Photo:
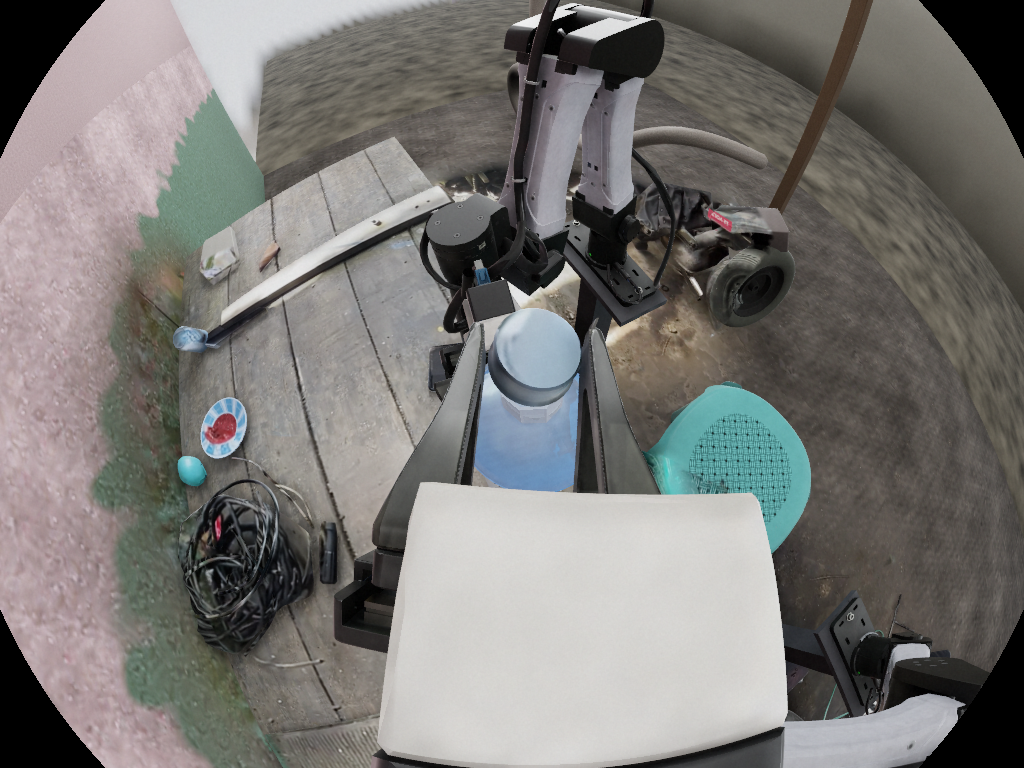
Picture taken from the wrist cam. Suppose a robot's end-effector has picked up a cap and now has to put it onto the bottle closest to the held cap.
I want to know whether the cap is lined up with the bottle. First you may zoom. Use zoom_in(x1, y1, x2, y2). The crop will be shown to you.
zoom_in(450, 310, 590, 450)
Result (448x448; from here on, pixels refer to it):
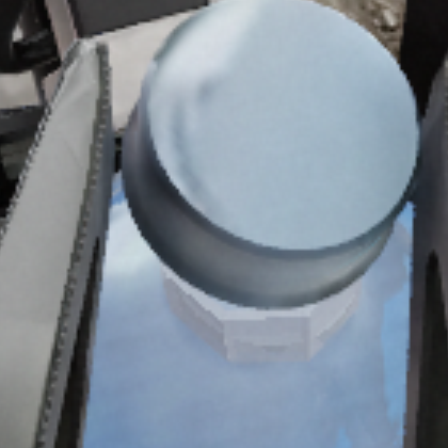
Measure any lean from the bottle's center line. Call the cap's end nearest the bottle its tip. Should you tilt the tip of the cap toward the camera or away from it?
toward
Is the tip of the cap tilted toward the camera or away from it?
away
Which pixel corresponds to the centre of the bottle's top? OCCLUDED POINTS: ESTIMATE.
(260, 222)
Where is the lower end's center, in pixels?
(260, 174)
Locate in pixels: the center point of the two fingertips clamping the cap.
(275, 69)
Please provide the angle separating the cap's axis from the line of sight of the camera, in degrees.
21 deg
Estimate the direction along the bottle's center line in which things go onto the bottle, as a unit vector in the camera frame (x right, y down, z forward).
[0.07, 0.41, 0.91]
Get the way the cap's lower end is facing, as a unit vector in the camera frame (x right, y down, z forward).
[-0.14, 0.26, 0.96]
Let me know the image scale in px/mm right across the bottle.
7.7
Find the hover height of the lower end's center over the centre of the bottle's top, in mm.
13.5 mm
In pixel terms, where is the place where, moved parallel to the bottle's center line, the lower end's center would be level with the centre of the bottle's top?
(263, 222)
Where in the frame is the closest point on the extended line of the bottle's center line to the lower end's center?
(257, 175)
